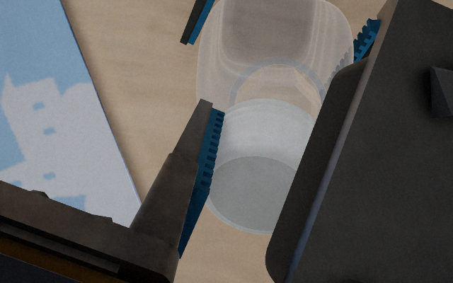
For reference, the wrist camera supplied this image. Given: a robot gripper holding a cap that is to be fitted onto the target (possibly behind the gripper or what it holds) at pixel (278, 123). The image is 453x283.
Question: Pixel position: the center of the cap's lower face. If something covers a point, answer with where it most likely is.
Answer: (268, 141)

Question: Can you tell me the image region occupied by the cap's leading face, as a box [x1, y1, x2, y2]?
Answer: [213, 95, 325, 182]

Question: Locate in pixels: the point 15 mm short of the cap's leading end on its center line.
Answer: (262, 177)

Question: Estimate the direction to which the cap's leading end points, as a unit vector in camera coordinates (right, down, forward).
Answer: [0.17, -0.62, 0.76]

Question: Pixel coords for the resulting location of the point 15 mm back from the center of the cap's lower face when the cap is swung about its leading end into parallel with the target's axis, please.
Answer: (269, 162)

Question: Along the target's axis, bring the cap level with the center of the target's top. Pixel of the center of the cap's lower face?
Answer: (267, 129)

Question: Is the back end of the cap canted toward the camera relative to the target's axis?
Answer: no

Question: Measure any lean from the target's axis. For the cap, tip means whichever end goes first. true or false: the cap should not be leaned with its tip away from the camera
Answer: false

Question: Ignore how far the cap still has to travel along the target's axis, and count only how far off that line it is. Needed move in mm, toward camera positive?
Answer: 1.5 mm

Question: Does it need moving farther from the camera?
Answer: No.

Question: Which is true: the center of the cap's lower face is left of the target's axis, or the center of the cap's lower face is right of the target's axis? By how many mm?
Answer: left, 3.3 mm

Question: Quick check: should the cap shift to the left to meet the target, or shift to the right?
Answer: It should shift to the right.

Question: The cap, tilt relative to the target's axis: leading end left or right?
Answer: right

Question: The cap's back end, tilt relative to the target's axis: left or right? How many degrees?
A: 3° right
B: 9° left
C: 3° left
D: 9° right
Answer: B

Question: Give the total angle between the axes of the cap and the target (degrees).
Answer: 19°
